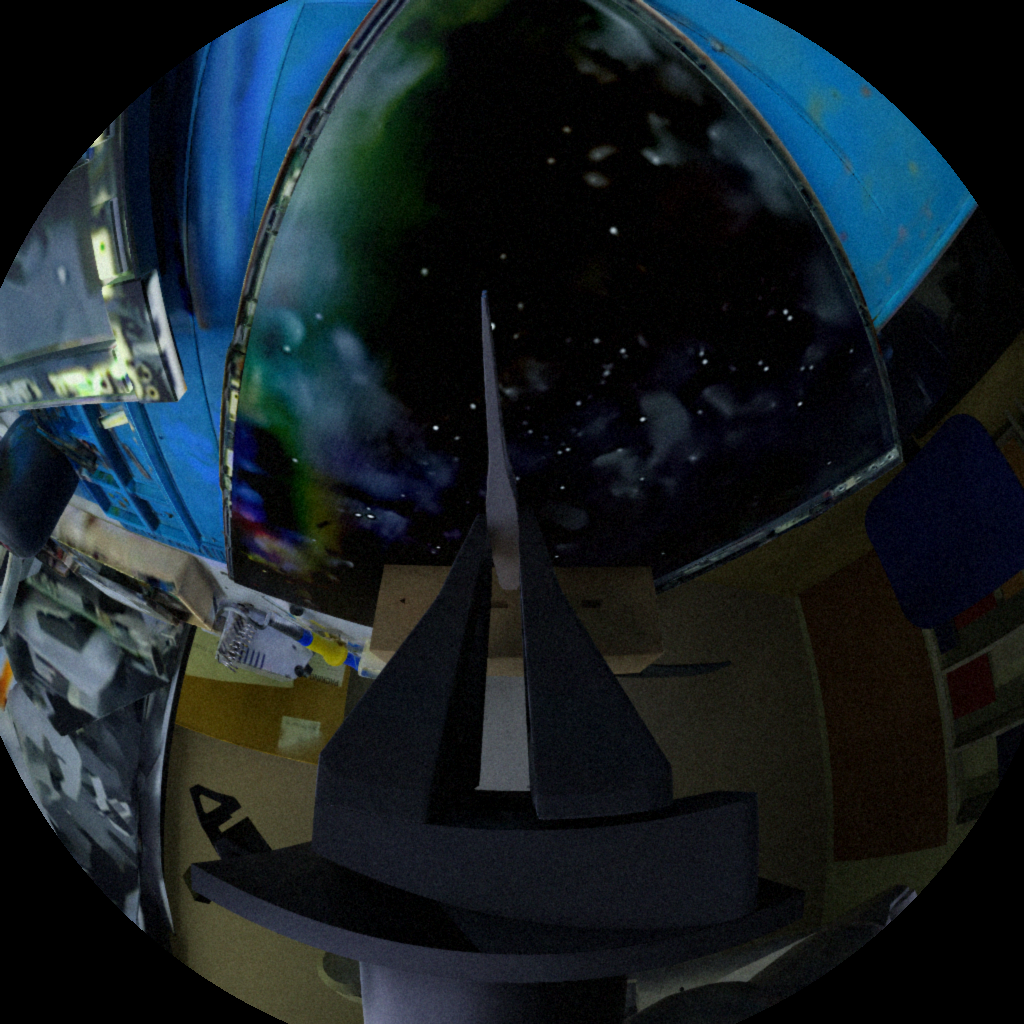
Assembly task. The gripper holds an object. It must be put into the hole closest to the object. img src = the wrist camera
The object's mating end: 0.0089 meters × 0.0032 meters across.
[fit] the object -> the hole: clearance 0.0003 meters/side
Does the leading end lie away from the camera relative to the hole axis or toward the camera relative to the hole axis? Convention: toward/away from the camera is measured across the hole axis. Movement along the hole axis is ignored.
away
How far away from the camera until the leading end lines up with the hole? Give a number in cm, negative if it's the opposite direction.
-0.27
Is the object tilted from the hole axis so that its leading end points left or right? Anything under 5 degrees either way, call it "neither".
neither
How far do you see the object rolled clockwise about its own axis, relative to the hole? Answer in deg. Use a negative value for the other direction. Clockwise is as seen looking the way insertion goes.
0
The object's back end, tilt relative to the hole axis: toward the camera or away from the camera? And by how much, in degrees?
toward, 6 degrees
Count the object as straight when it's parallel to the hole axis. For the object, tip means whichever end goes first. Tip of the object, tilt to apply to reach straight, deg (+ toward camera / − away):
6°
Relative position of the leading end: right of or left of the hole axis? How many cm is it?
right, 0.62 cm
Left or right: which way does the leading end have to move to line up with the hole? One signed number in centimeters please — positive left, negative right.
0.62
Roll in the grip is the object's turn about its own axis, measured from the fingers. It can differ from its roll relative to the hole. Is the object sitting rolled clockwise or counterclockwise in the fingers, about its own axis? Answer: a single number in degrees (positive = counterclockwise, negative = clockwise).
0
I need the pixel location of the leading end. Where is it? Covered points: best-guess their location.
(510, 586)
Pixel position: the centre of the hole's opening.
(496, 604)
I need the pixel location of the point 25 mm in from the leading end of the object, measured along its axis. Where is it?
(507, 563)
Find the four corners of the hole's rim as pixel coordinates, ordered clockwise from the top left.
(485, 599), (507, 600), (507, 608), (485, 608)
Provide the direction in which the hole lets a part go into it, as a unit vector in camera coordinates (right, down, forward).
[0.02, 0.58, 0.81]
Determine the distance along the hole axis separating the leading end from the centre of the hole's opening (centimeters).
1.05 cm
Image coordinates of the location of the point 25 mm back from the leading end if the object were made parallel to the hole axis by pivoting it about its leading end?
(508, 557)
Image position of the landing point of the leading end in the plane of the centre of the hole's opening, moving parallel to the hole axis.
(510, 596)
